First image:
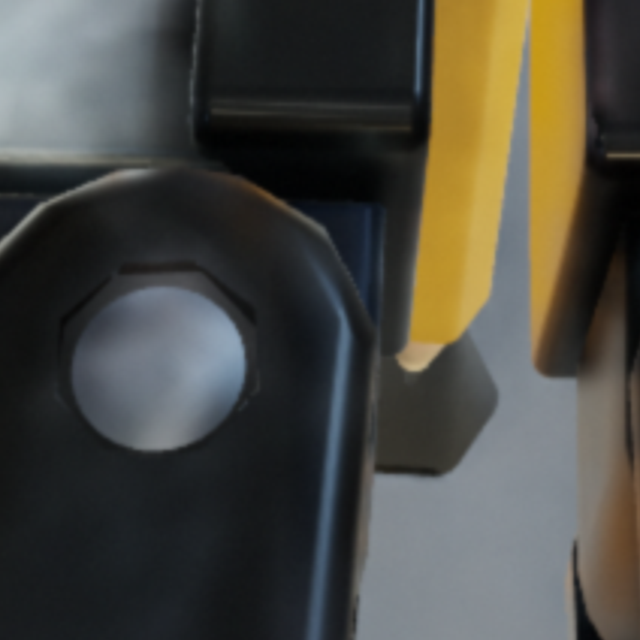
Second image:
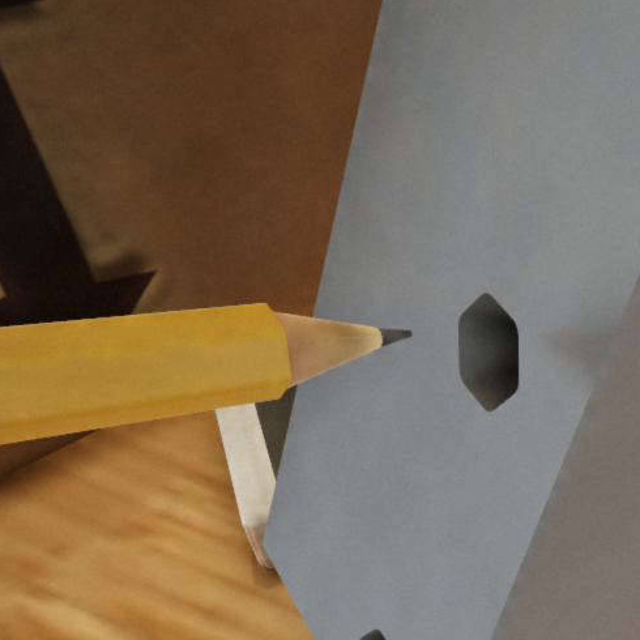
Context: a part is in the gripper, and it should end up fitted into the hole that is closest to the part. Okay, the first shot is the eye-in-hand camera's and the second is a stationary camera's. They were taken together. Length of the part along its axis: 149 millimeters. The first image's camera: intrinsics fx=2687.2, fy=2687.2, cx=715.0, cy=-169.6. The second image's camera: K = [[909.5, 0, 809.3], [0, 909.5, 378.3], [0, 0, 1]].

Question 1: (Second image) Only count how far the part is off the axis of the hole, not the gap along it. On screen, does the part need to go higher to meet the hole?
No
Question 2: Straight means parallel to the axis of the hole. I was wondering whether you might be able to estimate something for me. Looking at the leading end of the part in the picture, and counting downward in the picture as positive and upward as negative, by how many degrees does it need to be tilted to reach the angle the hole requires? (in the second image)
+3°
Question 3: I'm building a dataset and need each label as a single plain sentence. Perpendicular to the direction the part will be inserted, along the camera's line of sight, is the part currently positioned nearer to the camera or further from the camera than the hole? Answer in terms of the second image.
It is positioned nearer to the camera.
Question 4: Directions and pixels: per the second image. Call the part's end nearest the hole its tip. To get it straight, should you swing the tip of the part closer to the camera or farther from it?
farther
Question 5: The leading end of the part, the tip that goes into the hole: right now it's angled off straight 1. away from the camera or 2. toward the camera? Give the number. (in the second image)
2
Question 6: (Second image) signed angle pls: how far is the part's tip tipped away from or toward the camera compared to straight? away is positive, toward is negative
-3°
